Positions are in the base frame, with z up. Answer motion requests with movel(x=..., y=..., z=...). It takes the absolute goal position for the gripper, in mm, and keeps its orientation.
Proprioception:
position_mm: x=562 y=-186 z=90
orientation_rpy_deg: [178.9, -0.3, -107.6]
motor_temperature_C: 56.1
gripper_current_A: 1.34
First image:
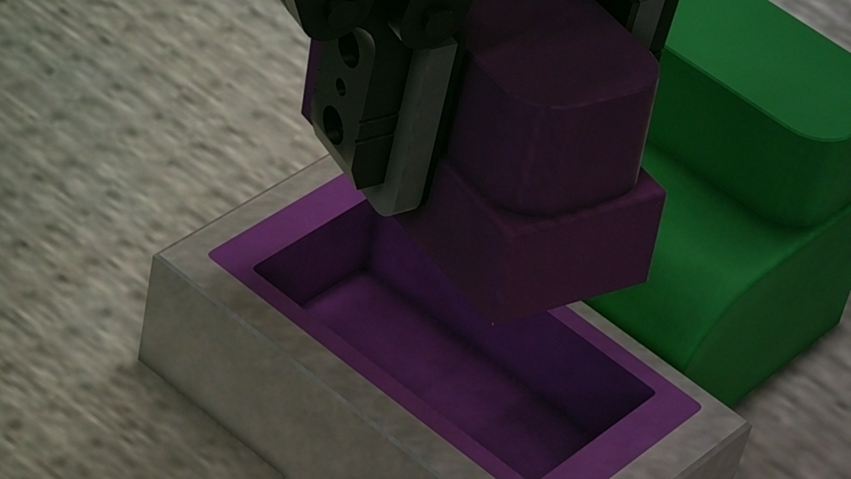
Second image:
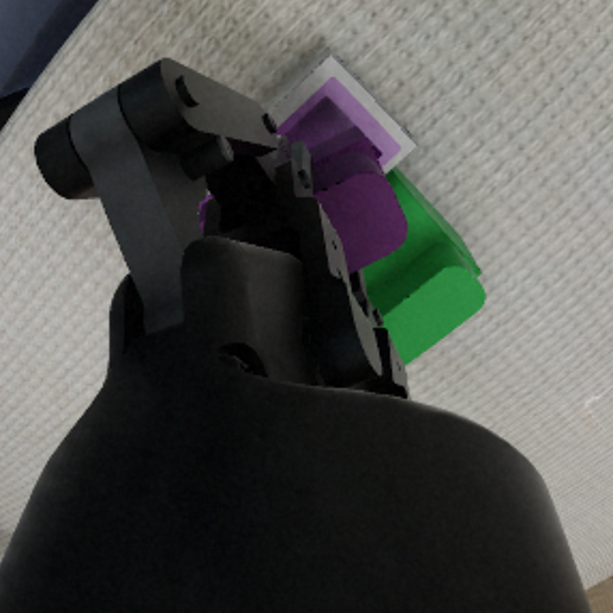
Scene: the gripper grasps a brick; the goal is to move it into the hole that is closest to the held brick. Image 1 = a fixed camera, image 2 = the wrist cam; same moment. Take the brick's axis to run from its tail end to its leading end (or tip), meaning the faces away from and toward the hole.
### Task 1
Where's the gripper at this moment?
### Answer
x=562 y=-186 z=90
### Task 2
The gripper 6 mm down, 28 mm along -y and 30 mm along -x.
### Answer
movel(x=532, y=-214, z=84)
